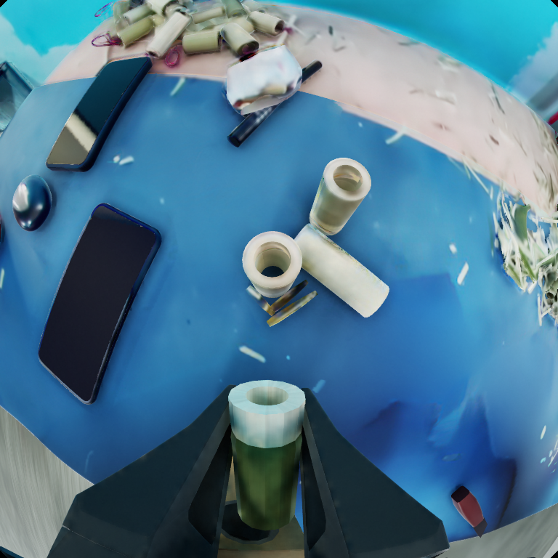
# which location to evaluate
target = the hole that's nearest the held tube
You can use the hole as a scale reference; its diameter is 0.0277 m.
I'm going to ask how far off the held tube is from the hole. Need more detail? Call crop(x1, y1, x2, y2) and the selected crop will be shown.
crop(210, 338, 430, 558)
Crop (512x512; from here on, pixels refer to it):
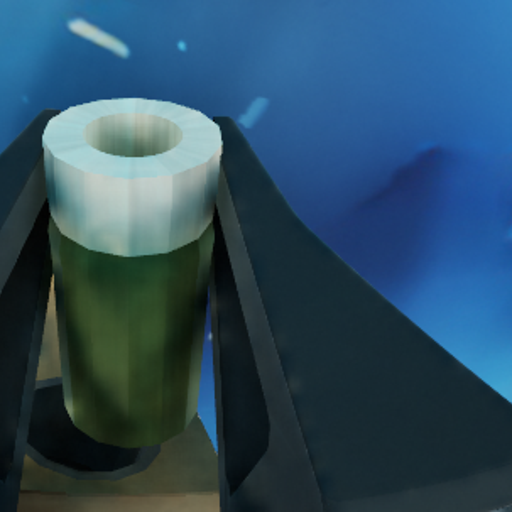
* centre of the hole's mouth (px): [83, 425]
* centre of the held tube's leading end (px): [131, 399]
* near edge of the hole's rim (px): [66, 467]
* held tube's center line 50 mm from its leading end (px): [131, 209]
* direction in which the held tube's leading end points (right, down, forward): [-0.02, 1.00, 0.04]
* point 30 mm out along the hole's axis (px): [117, 322]
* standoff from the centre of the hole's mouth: 10.4 mm
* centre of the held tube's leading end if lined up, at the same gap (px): [94, 393]
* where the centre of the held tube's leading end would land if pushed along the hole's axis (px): [119, 431]
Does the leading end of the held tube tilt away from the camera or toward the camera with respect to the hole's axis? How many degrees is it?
away, 12 degrees
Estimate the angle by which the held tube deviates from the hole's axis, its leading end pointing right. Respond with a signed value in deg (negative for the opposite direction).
12
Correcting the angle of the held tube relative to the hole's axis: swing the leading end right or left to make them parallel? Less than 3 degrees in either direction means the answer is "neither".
left
